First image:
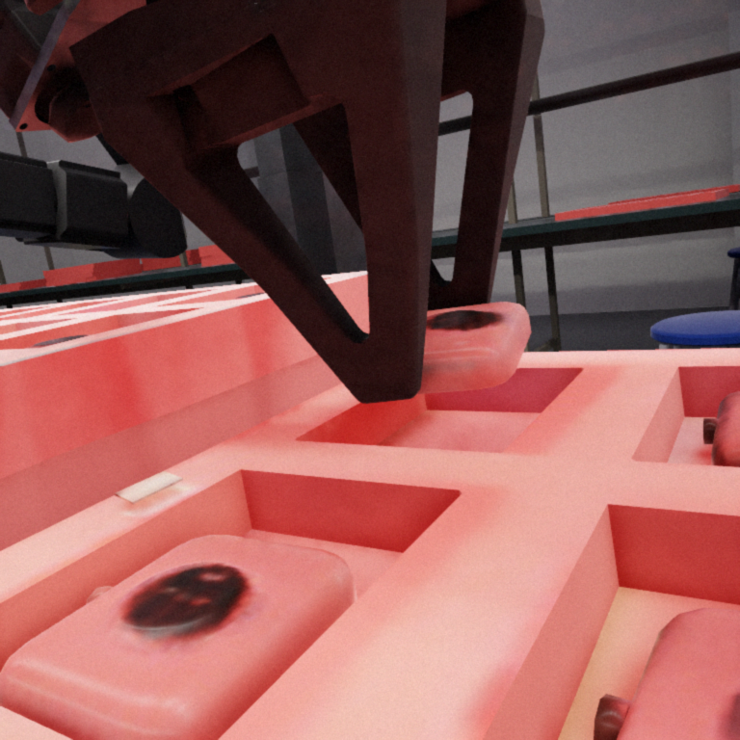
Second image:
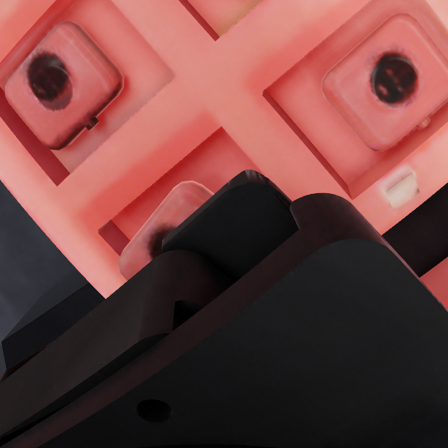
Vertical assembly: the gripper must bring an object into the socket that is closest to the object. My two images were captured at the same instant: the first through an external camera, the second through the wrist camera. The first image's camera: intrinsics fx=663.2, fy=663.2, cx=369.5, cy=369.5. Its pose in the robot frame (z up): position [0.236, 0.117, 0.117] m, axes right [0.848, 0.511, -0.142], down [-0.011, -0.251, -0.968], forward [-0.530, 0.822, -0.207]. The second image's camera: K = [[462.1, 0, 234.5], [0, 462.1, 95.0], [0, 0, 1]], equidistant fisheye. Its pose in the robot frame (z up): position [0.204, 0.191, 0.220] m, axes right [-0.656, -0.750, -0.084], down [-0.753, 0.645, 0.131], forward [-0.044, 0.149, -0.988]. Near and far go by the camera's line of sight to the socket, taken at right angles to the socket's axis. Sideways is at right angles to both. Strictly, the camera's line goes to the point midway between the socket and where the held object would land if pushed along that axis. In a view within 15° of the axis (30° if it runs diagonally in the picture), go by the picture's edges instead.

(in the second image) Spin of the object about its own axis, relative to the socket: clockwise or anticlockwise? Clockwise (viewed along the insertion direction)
anticlockwise
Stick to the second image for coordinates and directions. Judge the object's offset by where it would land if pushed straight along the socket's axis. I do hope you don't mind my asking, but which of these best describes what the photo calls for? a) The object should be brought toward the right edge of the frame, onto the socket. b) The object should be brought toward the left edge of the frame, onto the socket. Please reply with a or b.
a
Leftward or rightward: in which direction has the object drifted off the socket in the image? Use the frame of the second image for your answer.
Leftward
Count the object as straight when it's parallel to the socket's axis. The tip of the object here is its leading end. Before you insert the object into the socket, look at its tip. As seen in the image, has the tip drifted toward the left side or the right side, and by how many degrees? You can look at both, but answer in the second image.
The left side, 3.6 degrees
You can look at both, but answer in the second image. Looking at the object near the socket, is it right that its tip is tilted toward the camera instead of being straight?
No
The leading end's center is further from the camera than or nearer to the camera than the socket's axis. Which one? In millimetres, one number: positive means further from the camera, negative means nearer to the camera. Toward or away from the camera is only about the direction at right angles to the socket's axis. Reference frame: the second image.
2.8
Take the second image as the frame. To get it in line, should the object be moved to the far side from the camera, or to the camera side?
To the camera side, 2.8 mm.
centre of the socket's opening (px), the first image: [450, 401]
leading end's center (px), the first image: [451, 362]
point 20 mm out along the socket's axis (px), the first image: [440, 318]
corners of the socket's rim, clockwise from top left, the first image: [291, 441], [419, 369], [586, 367], [502, 453]
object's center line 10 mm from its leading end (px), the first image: [444, 322]
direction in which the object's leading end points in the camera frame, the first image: [0.21, 0.94, 0.29]
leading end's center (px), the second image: [190, 248]
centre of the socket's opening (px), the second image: [200, 232]
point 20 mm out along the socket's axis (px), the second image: [190, 259]
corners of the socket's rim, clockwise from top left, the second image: [95, 230], [221, 125], [314, 229], [184, 320]
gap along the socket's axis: 8.7 mm
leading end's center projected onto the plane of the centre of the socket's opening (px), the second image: [194, 238]
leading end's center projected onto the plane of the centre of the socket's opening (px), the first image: [455, 397]
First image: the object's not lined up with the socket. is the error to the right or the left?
to the right
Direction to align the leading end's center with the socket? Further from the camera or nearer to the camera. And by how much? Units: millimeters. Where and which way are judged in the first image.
nearer, 2.8 mm
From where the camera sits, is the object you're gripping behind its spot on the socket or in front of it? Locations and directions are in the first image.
Behind
